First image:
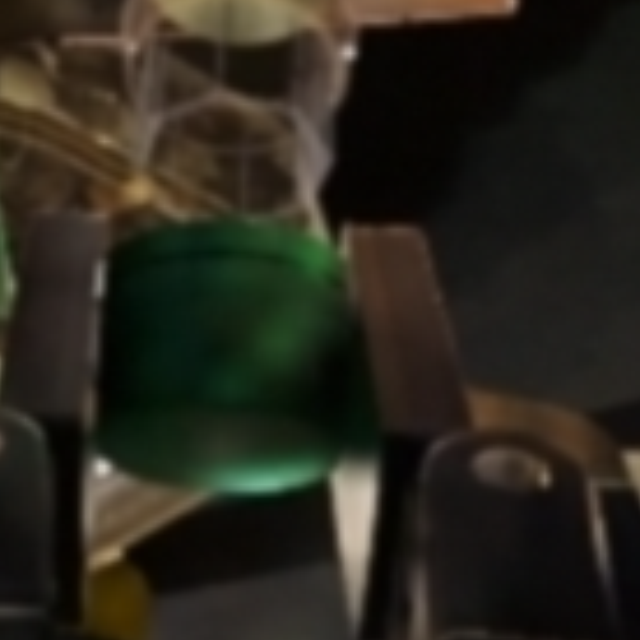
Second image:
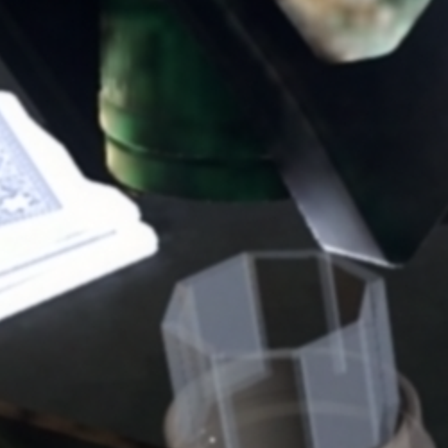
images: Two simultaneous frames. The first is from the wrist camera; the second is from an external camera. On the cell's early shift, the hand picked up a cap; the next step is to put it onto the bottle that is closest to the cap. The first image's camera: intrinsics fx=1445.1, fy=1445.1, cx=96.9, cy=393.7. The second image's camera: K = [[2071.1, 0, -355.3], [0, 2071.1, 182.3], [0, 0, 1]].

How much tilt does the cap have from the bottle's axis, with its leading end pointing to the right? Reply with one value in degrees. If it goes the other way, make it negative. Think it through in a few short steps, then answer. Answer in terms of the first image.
Leading end at (224, 281)
10 mm back along its center line: (221, 377)
If it were straight, that would be at (219, 366)
The difference has a component of 2.8 px to the right
At about 10.77 px/mm, that's 2.8 / 10.77 = 0.3 mm
Its rear end leans asin(0.3 / 10) = 2° that way, so its leading end points to the left
Answer: -2

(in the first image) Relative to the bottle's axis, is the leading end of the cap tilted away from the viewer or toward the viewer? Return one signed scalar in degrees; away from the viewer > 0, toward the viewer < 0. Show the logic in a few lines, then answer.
Leading end at (224, 281)
10 mm back along its center line: (221, 377)
If it were straight, that would be at (219, 366)
The difference has a component of 12.3 px away from the viewer
At about 6.14 px/mm, that's 12.3 / 6.14 = 2.0 mm
Its rear end leans asin(2.0 / 10) = 12° that way, so its leading end points toward the viewer
Answer: -12
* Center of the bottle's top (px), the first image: (228, 164)
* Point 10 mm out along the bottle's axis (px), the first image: (223, 239)
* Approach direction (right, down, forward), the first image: [0.09, -0.83, 0.55]
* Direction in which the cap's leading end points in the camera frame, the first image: [0.06, -0.92, 0.38]
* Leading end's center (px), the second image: (247, 160)
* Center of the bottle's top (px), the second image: (273, 302)
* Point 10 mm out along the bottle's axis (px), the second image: (258, 210)
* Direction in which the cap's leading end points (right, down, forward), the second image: [0.11, 0.95, 0.29]
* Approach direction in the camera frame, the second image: [0.26, 0.88, 0.41]
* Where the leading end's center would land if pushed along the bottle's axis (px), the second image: (270, 301)
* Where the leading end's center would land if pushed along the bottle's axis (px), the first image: (231, 164)

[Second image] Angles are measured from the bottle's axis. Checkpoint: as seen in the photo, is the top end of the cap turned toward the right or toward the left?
right

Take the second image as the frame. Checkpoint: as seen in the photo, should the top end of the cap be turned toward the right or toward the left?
left
